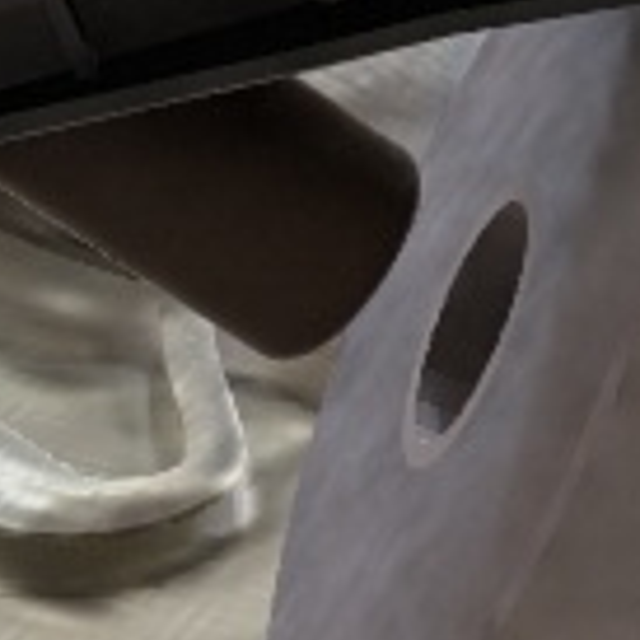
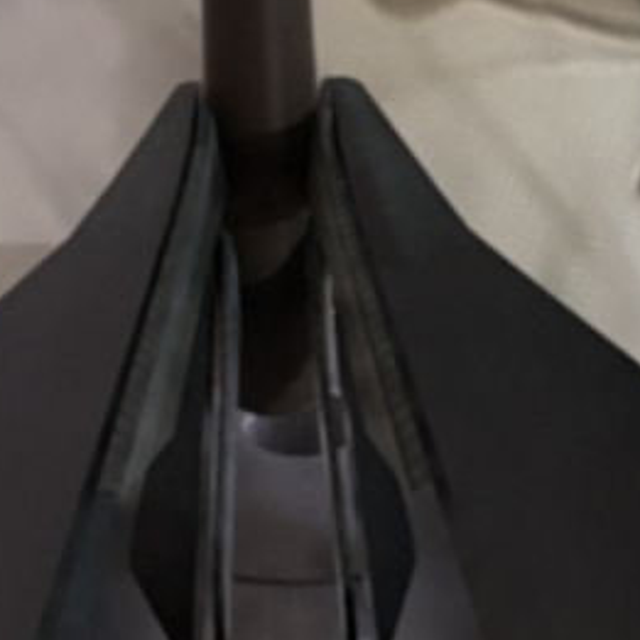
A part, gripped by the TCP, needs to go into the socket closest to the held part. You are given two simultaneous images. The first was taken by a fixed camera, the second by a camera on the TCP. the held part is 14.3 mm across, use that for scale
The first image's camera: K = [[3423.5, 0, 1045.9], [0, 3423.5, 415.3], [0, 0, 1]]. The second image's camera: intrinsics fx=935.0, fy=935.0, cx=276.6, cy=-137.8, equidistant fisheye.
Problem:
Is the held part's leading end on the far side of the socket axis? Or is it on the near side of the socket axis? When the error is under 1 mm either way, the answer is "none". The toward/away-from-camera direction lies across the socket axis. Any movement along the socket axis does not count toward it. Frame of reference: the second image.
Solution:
near side
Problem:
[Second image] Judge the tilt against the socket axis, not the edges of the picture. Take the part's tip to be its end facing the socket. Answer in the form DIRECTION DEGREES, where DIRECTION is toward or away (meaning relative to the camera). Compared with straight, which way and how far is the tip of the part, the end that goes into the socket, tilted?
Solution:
away 12
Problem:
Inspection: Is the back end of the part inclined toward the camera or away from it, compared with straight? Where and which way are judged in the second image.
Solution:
The back end is inclined 12° toward the camera.
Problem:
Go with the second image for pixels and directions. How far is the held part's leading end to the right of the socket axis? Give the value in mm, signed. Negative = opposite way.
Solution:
-3.4
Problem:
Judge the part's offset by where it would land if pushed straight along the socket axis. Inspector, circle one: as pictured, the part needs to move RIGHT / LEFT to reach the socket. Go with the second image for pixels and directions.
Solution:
Right
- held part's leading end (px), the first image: (357, 266)
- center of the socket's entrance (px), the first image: (470, 321)
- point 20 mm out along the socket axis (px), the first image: (146, 194)
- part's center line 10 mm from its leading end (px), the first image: (210, 171)
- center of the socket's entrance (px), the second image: (302, 421)
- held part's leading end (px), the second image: (274, 382)
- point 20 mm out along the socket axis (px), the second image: (298, 294)
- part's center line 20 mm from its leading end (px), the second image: (267, 263)
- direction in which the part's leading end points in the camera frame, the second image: [0.03, 0.96, 0.26]
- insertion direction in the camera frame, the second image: [0.03, 1.00, 0.05]
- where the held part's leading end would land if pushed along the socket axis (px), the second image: (276, 433)
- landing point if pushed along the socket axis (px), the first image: (490, 318)
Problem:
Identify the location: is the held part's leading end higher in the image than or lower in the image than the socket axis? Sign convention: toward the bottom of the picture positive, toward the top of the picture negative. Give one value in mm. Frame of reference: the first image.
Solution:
-0.6
